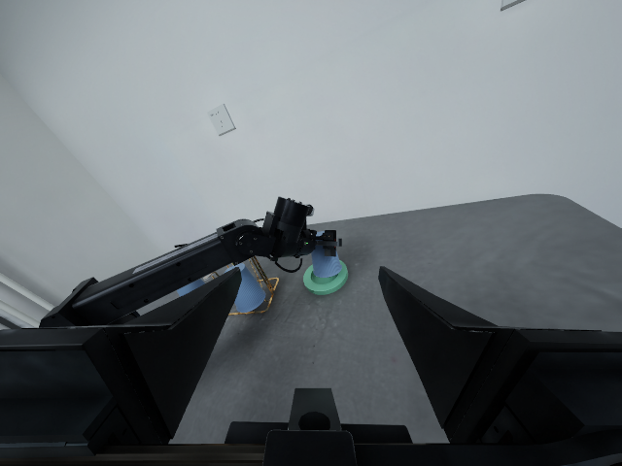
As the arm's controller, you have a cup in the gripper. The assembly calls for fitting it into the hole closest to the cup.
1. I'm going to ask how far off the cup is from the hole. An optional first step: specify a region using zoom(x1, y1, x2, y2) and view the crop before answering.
zoom(280, 220, 380, 320)
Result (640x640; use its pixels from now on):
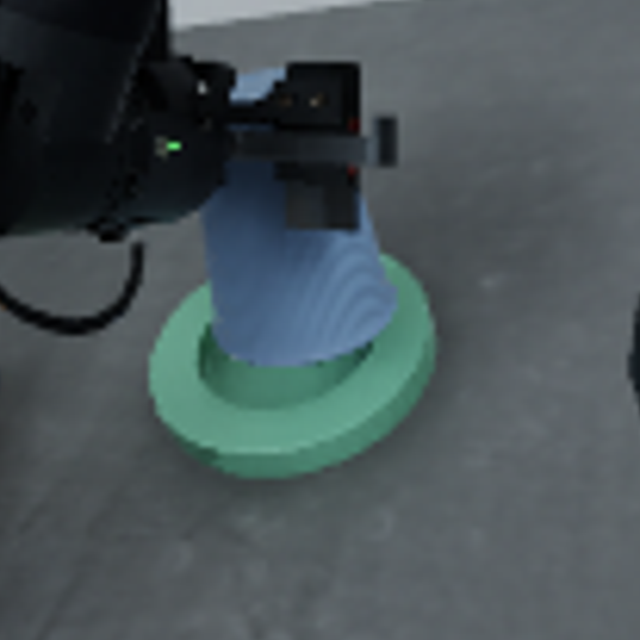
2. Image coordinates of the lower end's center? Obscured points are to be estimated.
x=303, y=313
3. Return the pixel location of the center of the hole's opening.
x=285, y=337
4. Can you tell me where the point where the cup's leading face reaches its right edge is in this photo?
x=393, y=289
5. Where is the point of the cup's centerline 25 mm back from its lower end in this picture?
x=293, y=265
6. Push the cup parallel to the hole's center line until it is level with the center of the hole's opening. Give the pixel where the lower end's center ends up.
x=313, y=339
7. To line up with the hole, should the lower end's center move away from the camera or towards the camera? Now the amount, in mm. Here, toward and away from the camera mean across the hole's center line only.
Can't tell exactly from this view: somewhere between 4.0 mm away and 22.0 mm away. I'd look again from closer, or from another side.
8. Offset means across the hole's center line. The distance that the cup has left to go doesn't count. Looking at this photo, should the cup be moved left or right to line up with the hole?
It should be moved left.
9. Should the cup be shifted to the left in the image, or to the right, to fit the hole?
It should be shifted to the left.
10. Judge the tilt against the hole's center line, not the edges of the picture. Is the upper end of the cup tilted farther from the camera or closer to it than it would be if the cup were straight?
farther
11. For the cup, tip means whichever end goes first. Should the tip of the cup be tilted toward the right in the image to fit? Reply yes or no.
yes
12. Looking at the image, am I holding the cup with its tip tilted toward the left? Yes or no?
Yes
